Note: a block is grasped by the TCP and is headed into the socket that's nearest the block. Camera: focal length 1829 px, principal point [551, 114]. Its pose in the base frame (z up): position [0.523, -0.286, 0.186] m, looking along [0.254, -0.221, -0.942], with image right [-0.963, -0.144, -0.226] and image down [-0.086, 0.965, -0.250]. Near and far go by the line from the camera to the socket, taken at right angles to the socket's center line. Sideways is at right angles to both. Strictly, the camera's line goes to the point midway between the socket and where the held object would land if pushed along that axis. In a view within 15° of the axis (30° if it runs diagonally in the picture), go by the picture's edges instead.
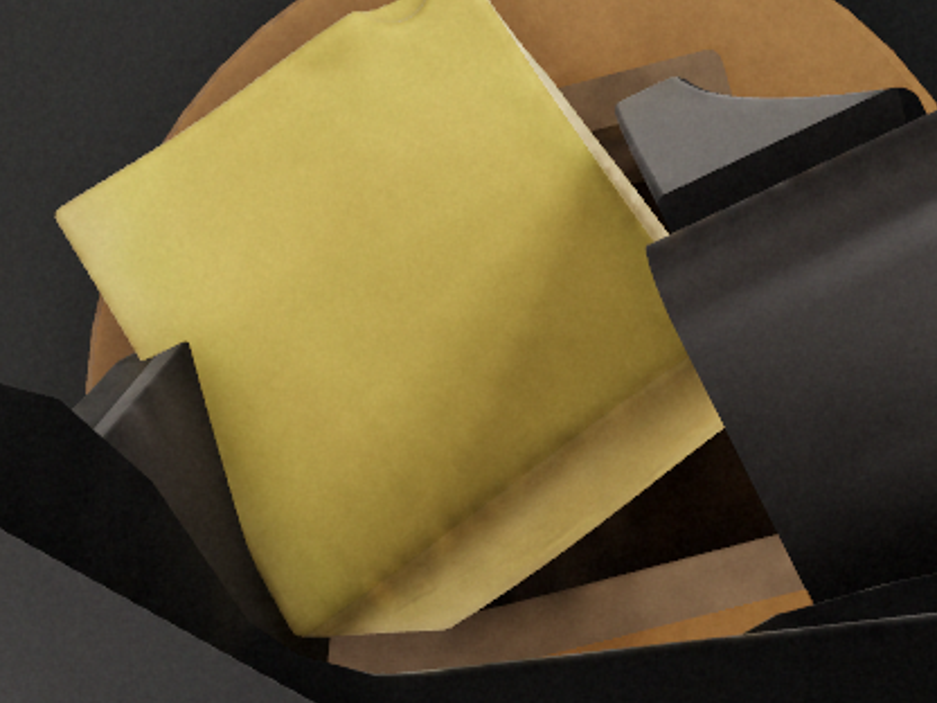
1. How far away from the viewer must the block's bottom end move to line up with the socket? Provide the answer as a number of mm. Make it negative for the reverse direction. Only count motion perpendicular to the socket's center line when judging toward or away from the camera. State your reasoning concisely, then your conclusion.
Leading end at [499, 343], socket at [526, 364]
Gap along the axis ≈ 0.6 mm
Pushed straight in, it lands at [500, 344]
Its miss has a component of 31.3 px away from the viewer
Scale that way ≈ 11.43 px/mm
Offset = 31.3 / 11.43 = 2.7 mm
Answer: -2.7
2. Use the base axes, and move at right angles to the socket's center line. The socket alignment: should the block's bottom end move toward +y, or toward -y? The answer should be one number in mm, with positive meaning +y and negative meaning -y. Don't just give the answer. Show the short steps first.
Move toward the bottom of the picture ≈ 0.5 mm, along [0.33, 0.94, 0.00]
Move away from the viewer ≈ -2.7 mm, along [0.94, -0.33, 0.00]
y: 0.5 × 0.94 + -2.7 × -0.33 = 1.4 mm
Answer: 1.4
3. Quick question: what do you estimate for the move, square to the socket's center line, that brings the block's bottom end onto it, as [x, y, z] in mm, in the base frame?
[-2.4, 1.3, 0.0]
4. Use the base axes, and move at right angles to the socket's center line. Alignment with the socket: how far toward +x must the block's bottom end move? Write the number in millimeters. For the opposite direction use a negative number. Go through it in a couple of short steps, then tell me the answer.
Move toward the bottom of the picture ≈ 0.5 mm, along [0.33, 0.94, 0.00]
Move away from the viewer ≈ -2.7 mm, along [0.94, -0.33, 0.00]
x: 0.5 × 0.33 + -2.7 × 0.94 = -2.4 mm
Answer: -2.4
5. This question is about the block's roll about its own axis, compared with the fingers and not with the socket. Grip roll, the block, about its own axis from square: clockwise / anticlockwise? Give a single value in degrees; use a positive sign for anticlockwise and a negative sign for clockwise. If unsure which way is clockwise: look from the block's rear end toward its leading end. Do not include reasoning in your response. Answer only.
12
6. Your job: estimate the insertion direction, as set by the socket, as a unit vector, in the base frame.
[0.00, 0.00, -1.00]
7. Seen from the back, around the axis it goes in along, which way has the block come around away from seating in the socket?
Counterclockwise
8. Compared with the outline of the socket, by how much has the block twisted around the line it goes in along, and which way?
Anticlockwise, 22°.
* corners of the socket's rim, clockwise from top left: [286, 210], [682, 99], [793, 536], [363, 638]
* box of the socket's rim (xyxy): [286, 99, 793, 638]
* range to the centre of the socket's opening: 15.5 cm
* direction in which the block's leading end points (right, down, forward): [0.22, 0.25, 0.94]
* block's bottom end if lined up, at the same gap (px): [524, 363]
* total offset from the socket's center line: 2.8 mm
